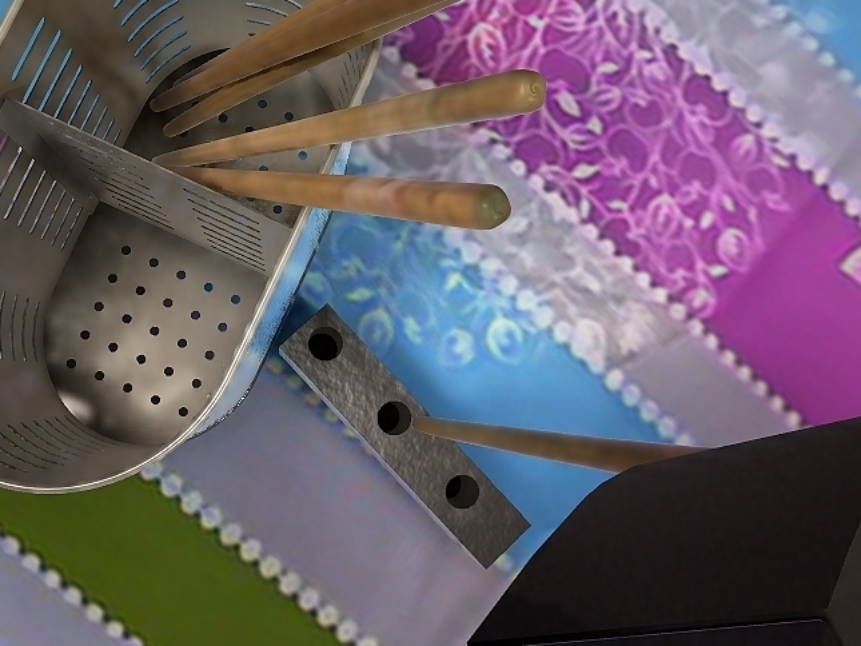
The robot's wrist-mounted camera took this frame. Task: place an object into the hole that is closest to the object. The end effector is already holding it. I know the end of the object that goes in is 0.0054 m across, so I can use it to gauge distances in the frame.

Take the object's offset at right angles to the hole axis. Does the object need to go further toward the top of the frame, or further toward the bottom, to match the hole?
Further toward the top

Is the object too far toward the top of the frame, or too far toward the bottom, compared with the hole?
Too far toward the bottom

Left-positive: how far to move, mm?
7 mm

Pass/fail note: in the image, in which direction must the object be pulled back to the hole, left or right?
Left

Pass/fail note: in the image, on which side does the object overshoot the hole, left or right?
Right

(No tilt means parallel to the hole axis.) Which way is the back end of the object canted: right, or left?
It's canted right.

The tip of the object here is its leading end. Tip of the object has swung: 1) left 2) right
1
